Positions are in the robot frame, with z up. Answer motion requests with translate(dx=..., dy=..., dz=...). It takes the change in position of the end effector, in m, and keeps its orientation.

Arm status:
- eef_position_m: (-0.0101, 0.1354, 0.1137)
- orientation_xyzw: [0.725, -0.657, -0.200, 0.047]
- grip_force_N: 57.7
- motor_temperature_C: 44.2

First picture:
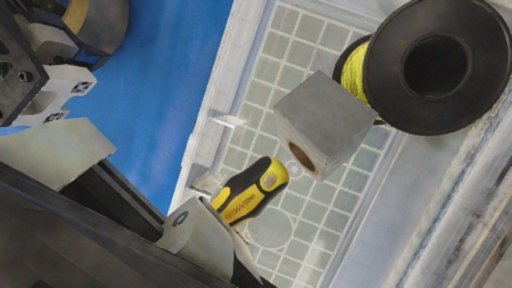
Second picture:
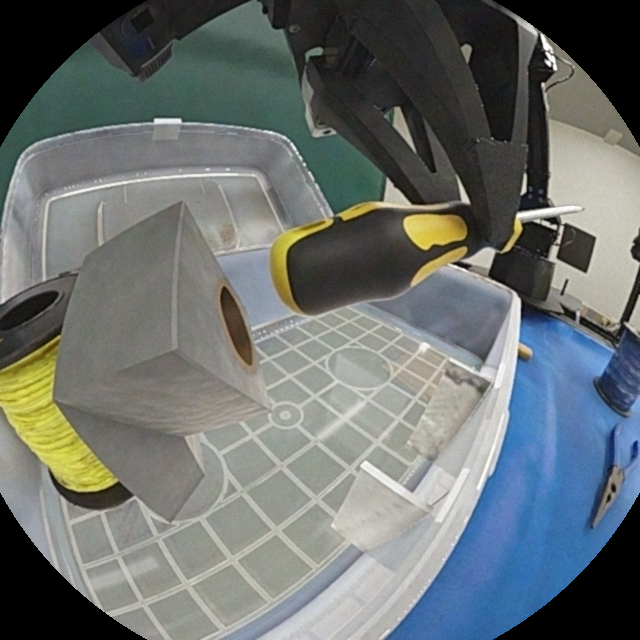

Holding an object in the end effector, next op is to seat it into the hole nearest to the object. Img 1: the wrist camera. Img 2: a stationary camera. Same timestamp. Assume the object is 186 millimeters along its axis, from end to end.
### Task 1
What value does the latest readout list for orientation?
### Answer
[0.725, -0.657, -0.200, 0.047]

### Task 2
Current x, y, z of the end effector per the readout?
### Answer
(-0.0101, 0.1354, 0.1137)
